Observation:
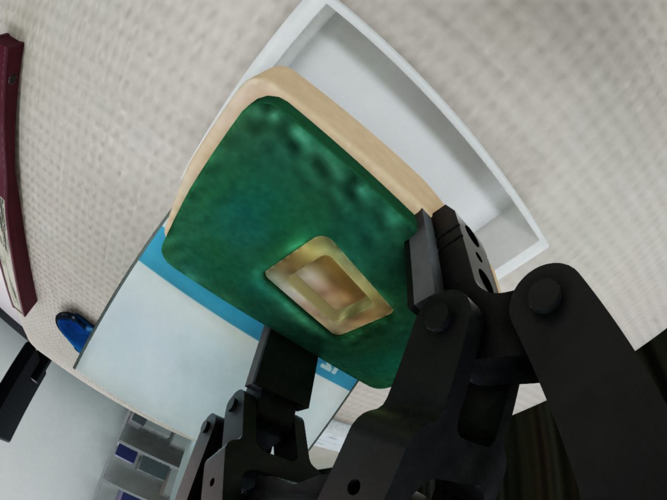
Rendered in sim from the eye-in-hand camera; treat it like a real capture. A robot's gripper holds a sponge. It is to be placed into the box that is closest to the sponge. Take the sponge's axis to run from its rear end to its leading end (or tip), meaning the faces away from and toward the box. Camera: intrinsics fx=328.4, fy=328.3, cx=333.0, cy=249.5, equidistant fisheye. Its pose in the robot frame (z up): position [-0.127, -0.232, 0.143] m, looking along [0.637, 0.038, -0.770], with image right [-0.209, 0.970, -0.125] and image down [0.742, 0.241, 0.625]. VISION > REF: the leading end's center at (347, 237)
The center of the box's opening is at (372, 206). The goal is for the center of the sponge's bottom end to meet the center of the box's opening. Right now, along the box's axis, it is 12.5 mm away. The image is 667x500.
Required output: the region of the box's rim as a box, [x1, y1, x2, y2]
[191, 2, 539, 328]
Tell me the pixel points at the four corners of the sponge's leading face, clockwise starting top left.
(284, 50), (507, 274), (380, 342), (178, 200)
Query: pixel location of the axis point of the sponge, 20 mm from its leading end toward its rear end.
(340, 275)
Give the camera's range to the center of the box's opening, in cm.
12.5 cm
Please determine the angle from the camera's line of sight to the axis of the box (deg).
31
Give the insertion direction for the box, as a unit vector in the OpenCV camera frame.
[0.12, -0.63, 0.77]
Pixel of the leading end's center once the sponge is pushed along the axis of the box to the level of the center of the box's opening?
(349, 218)
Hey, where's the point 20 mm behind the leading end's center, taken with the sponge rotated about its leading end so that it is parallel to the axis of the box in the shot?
(341, 274)
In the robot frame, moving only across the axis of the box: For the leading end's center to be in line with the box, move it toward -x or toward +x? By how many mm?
7.6 mm -x
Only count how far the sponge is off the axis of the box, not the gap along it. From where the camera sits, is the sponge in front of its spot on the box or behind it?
behind
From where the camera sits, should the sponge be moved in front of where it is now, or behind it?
in front
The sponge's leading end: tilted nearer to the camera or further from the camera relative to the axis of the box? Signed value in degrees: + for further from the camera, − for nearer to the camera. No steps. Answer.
-1
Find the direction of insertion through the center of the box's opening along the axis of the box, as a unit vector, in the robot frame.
[0.00, 0.00, -1.00]
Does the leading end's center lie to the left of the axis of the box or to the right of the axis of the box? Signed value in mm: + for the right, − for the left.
-8.4
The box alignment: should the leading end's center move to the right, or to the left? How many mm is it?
8.4 mm right
